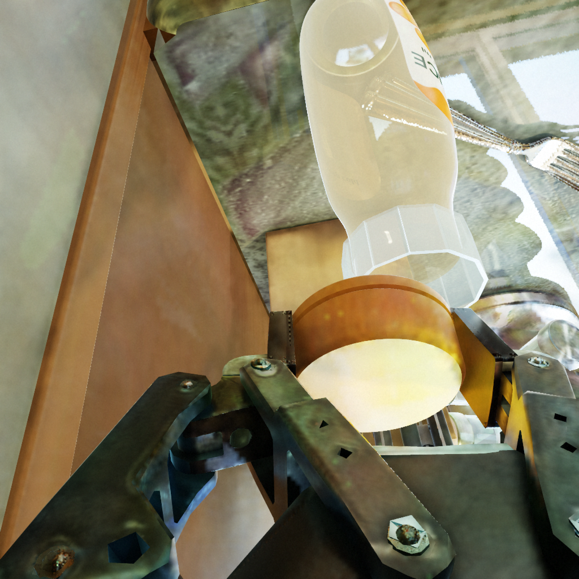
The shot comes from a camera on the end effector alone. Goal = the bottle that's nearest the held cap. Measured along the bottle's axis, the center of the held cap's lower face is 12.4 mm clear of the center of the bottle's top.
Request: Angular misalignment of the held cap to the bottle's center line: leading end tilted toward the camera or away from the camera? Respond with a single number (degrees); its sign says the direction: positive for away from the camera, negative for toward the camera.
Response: +10
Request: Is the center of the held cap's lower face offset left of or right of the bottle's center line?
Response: left
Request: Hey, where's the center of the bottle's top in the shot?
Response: [416, 294]
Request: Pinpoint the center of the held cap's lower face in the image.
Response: [367, 330]
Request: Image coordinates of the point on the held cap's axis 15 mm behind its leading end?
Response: [374, 367]
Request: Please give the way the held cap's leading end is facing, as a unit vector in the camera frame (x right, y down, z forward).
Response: [-0.02, -0.70, 0.72]
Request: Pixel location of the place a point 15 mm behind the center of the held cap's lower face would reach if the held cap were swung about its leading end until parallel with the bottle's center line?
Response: [375, 371]
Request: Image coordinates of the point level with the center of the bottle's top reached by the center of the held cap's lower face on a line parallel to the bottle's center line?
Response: [362, 300]
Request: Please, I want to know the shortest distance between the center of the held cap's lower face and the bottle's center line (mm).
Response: 19
